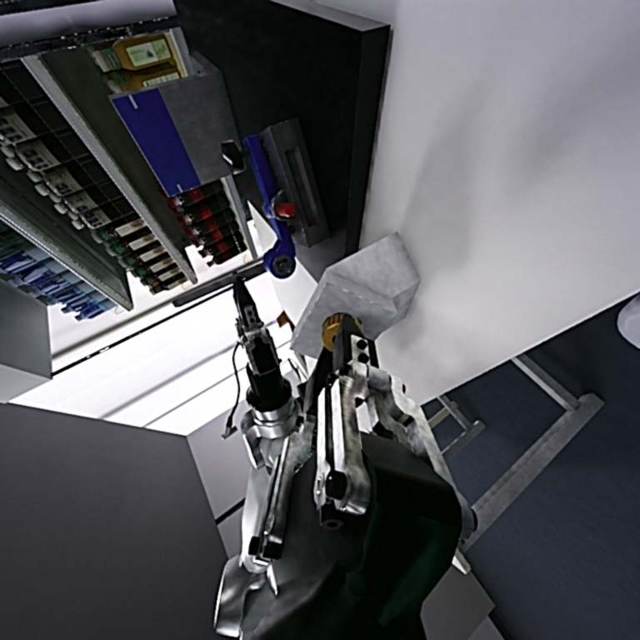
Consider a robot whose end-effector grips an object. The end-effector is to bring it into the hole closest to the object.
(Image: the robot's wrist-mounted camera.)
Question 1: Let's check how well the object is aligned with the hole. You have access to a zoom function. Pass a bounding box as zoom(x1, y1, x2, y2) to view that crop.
zoom(270, 280, 380, 390)
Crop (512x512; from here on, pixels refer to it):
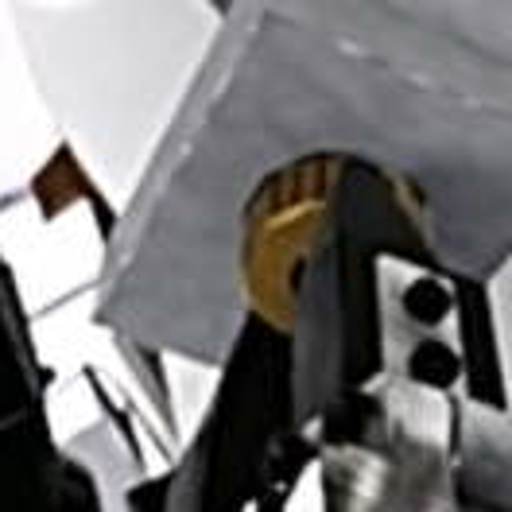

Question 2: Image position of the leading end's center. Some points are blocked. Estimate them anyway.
(336, 231)

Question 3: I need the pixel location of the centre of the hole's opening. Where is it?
(336, 229)

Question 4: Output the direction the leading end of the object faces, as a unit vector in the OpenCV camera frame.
[0.08, -0.58, 0.81]

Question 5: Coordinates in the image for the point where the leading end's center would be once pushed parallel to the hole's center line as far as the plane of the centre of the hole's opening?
(330, 165)

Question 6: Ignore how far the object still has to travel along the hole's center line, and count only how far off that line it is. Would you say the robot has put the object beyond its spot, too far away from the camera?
No

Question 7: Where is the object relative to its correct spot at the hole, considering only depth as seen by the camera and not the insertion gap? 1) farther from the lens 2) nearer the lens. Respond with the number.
2
